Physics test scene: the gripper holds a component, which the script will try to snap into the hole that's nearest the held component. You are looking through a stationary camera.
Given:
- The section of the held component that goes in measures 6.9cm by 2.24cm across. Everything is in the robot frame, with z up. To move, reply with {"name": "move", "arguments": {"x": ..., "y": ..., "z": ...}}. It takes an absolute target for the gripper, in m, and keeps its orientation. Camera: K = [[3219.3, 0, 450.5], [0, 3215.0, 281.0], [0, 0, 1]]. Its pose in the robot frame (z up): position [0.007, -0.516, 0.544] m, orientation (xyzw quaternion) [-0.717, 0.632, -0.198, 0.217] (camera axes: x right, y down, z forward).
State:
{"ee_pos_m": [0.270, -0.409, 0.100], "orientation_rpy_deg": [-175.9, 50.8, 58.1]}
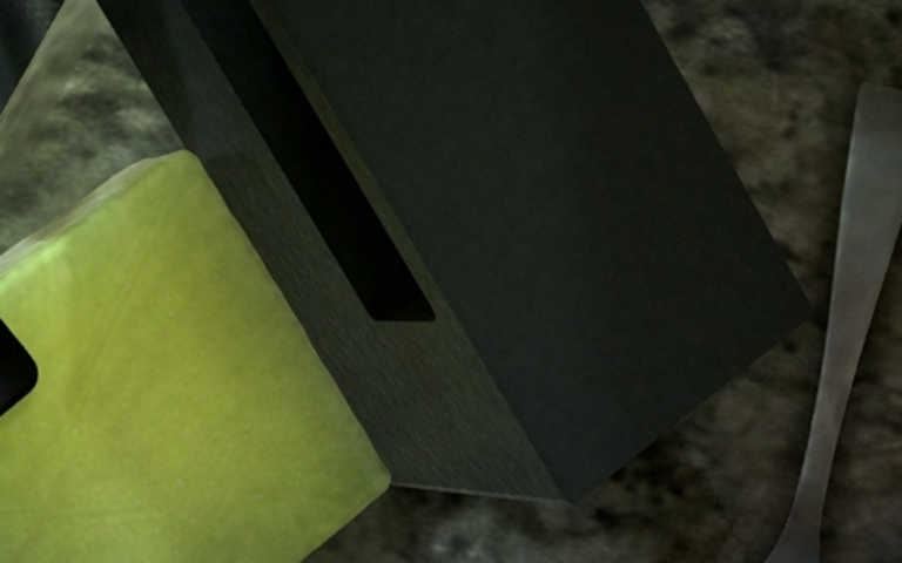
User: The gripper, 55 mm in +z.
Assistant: {"name": "move", "arguments": {"x": 0.270, "y": -0.409, "z": 0.155}}
